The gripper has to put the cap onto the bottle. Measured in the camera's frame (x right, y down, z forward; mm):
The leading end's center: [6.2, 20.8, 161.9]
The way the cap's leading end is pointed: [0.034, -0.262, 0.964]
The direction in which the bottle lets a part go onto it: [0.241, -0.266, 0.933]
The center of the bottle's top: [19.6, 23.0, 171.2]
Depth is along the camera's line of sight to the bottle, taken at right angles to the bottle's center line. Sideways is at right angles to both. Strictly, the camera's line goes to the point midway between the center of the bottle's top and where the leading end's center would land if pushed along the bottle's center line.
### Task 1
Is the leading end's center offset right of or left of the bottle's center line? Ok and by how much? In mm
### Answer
11.9 mm left
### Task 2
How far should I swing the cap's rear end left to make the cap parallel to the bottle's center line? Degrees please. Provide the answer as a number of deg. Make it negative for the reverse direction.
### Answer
11.0
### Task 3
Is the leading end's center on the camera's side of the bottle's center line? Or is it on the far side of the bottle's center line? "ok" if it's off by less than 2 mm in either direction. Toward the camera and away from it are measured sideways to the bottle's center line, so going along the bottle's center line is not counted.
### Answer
ok
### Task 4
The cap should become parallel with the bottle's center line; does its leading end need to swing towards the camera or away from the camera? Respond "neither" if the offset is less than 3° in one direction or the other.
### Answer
Towards
